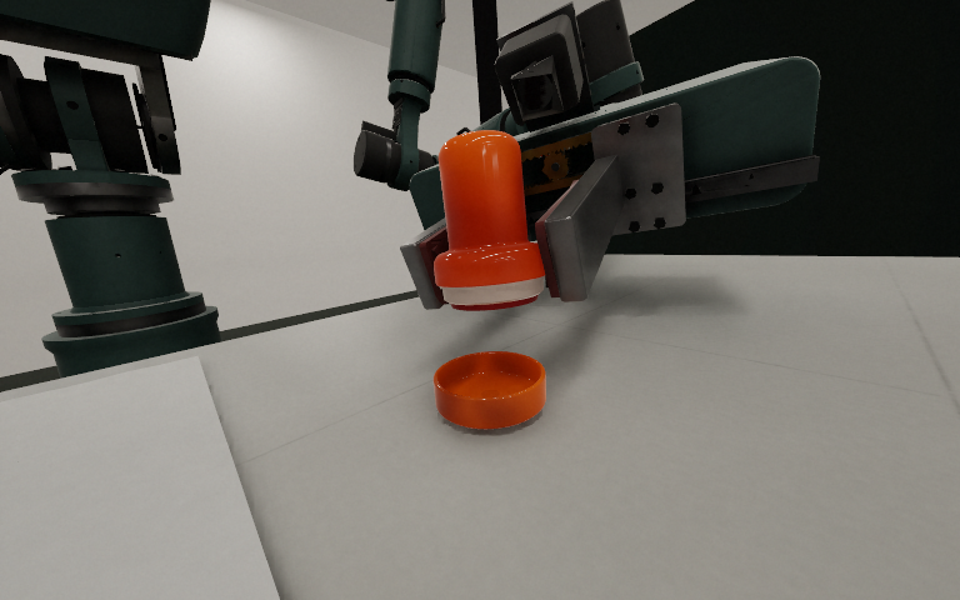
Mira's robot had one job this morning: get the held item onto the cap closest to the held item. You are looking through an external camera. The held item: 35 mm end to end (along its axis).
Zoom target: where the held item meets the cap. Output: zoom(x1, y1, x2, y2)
zoom(300, 0, 770, 470)
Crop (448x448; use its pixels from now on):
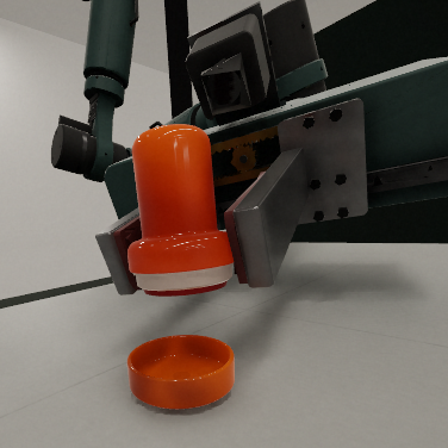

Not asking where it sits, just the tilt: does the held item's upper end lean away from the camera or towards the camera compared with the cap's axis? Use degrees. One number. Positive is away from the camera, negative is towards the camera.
3

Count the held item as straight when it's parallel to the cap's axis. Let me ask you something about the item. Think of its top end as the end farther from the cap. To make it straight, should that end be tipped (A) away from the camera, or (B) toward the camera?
B

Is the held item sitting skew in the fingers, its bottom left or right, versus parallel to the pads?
Left

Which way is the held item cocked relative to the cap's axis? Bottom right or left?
Right

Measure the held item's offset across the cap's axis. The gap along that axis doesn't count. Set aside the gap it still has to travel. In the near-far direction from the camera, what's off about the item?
It's too far from the camera.

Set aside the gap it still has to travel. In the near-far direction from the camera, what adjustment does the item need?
Move it nearer the camera.

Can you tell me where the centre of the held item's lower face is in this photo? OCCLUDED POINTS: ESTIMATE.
[185, 287]

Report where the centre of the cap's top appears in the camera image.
[180, 353]

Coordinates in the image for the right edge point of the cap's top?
[233, 350]

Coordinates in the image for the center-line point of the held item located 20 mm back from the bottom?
[176, 203]

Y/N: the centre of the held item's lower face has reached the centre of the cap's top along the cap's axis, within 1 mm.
No

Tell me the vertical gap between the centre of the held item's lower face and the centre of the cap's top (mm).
14.9

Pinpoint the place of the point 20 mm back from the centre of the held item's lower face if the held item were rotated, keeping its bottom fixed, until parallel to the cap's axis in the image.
[179, 202]

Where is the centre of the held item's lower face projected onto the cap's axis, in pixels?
[175, 292]

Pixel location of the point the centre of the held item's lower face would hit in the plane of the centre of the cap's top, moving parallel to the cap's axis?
[188, 344]
